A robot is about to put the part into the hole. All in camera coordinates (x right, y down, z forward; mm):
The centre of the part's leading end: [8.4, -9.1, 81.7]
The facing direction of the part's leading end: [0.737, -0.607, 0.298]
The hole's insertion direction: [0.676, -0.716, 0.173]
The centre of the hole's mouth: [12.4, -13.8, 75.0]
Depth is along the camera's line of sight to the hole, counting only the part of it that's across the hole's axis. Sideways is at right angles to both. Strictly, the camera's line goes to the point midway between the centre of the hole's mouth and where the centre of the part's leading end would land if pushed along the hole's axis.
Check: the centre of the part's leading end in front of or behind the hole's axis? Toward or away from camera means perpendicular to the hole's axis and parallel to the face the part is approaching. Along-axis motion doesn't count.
Behind
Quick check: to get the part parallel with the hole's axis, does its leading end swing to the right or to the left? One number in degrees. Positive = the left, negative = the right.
7
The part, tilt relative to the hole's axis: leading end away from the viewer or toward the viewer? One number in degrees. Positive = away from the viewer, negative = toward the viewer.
8
